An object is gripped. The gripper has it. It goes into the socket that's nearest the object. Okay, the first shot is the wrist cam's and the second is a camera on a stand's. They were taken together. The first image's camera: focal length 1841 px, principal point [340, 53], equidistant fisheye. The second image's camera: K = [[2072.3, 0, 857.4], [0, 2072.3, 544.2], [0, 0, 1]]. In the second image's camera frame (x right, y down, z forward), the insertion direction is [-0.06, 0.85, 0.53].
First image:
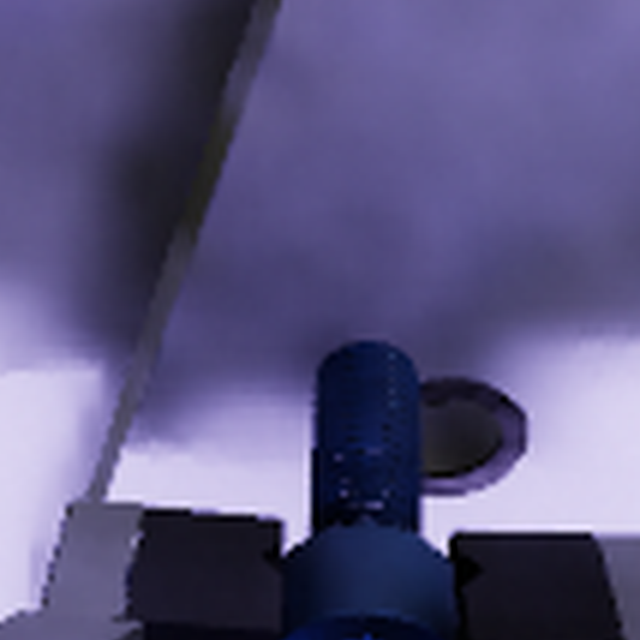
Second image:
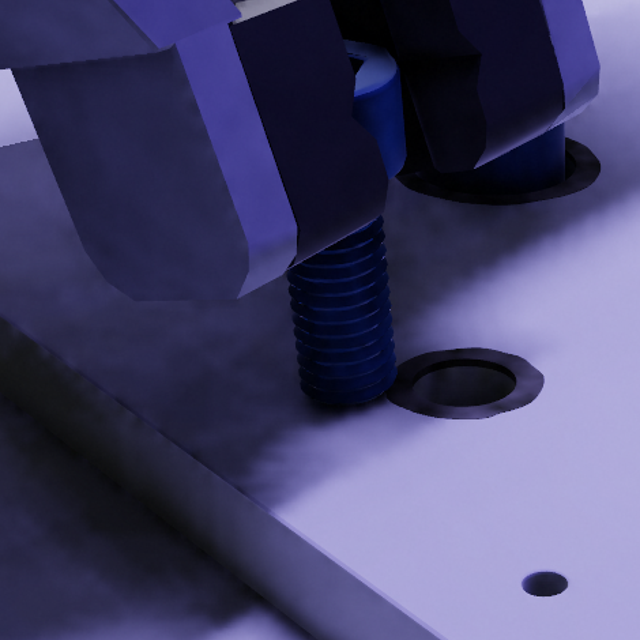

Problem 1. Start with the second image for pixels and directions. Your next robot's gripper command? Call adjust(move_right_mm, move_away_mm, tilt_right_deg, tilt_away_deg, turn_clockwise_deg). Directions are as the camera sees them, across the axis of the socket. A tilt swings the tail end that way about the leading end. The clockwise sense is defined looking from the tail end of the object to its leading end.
adjust(9.5, 0.4, 2, 3, 0)
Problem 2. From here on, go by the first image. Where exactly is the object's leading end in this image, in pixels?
[367, 380]
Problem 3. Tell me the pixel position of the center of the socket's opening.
[446, 439]
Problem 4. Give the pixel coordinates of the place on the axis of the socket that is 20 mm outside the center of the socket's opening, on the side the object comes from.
[470, 634]
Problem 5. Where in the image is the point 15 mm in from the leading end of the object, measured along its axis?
[365, 527]
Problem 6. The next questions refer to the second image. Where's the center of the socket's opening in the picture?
[464, 382]
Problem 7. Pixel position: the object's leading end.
[349, 382]
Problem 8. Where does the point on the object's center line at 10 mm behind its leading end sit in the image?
[338, 276]
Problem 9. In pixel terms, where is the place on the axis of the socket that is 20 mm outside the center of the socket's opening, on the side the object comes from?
[455, 161]
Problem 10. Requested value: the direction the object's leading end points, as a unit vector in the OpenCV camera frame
[-0.05, 0.81, 0.58]
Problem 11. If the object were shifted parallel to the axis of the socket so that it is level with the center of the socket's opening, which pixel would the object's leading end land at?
[349, 389]
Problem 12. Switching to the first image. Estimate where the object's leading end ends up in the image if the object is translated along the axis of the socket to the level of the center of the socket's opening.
[367, 374]
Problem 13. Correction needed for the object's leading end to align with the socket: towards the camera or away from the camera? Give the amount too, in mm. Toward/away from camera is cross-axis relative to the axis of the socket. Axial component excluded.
8 mm away
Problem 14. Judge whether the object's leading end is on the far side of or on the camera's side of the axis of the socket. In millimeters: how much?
8 mm to the camera's side
